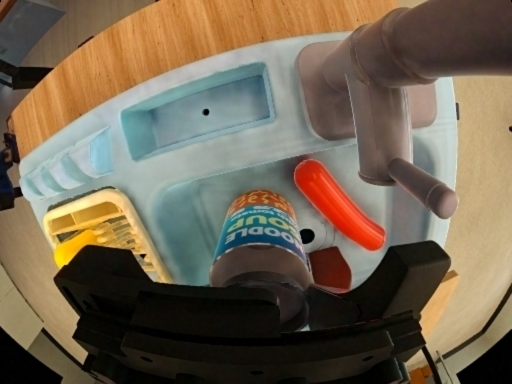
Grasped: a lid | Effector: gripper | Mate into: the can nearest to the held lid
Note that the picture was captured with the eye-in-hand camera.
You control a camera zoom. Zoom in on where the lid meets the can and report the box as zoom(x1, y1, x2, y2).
zoom(140, 174, 350, 384)
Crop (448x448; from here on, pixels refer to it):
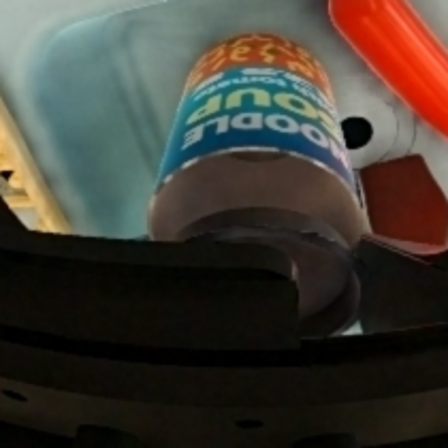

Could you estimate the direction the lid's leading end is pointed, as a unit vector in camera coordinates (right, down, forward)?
[0.00, -0.37, 0.93]

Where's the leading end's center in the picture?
(256, 275)

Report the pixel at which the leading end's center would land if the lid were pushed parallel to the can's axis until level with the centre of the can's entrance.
(256, 272)

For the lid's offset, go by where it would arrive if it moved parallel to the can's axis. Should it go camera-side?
Yes.

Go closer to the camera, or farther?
Closer.

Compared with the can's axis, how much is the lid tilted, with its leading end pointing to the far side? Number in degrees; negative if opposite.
-1

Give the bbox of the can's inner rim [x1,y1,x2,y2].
[151, 150, 358, 296]

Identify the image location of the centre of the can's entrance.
(254, 234)

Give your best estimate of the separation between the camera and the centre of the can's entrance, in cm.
13.7 cm

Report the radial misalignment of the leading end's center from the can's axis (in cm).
1.7
